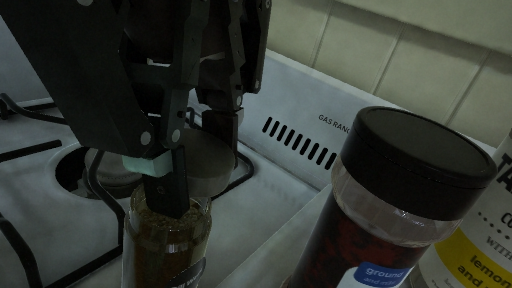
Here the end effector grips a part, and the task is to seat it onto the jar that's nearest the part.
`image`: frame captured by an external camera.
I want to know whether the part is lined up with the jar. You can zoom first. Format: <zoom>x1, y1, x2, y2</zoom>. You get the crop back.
<zoom>50, 78, 260, 288</zoom>
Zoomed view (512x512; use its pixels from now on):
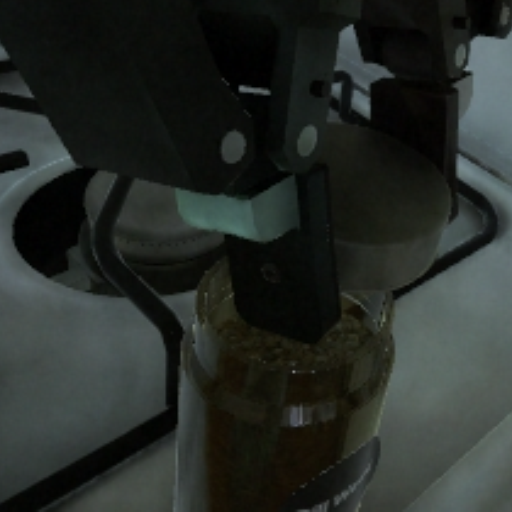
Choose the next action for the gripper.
Swing the part's back end 4 degrees left and 2 degrees farther from the camera, pivoting on its lower end. Move the part 6.6 mm left and 22.6 mm closer to the camera. Then push it straight on.
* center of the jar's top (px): [299, 297]
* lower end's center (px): [342, 224]
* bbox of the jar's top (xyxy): [195, 237, 394, 371]
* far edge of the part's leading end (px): [350, 168]
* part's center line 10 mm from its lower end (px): [351, 189]
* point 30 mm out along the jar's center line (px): [316, 175]
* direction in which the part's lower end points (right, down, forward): [-0.31, 0.80, 0.51]
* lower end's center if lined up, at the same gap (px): [300, 286]
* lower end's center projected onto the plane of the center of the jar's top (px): [340, 234]
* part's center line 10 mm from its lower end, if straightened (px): [348, 188]
